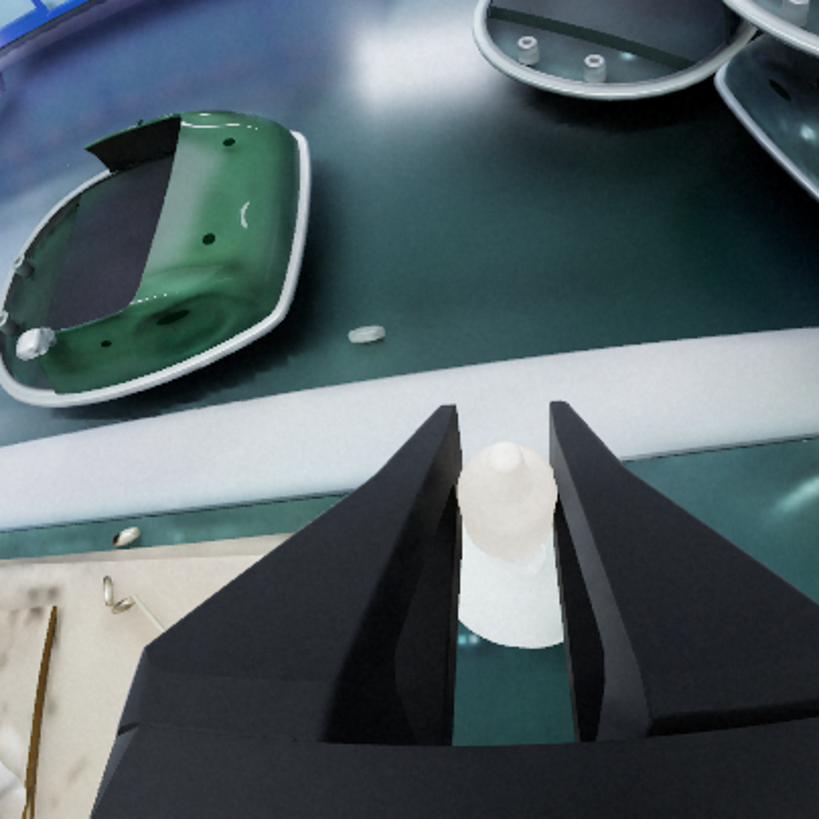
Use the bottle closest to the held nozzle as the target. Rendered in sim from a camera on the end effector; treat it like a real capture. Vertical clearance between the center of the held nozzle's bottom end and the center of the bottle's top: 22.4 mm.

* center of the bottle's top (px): [511, 541]
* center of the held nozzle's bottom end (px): [508, 515]
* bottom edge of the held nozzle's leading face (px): [508, 560]
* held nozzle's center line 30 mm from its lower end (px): [500, 465]
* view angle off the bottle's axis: 12°
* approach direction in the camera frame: [0.08, 0.30, 0.95]
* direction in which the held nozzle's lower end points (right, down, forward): [0.00, 0.32, 0.95]
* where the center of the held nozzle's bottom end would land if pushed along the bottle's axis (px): [521, 537]
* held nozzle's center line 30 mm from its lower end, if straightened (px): [483, 470]
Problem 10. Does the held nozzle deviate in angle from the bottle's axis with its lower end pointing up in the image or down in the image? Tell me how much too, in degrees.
down, 1°
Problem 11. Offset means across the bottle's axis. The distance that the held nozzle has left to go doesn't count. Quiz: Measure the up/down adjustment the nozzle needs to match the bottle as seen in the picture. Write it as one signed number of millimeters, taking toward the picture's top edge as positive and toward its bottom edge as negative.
-0.9 mm
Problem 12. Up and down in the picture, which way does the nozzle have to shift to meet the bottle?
Down
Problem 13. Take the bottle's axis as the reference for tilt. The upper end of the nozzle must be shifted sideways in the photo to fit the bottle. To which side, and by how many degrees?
Left, 5°
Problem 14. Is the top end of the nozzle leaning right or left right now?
Right
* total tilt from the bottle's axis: 5°
